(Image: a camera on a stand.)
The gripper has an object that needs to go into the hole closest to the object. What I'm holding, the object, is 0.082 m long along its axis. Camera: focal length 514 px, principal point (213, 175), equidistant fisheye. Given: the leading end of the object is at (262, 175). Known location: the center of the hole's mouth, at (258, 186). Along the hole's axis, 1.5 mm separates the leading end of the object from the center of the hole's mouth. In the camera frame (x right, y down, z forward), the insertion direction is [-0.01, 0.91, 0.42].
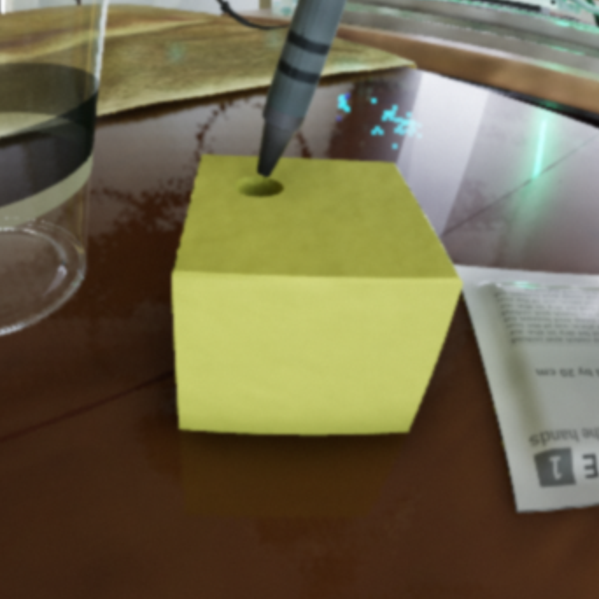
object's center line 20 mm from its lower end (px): (295, 82)
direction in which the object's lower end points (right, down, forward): [-0.26, 0.85, 0.45]
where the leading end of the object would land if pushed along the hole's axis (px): (262, 181)
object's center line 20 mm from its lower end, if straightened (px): (267, 76)
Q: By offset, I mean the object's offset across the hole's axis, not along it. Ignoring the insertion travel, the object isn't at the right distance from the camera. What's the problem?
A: It's too far from the camera.
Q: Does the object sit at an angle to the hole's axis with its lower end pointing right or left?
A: left
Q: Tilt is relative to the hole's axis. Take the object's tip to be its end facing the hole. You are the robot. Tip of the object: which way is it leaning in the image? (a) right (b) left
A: b
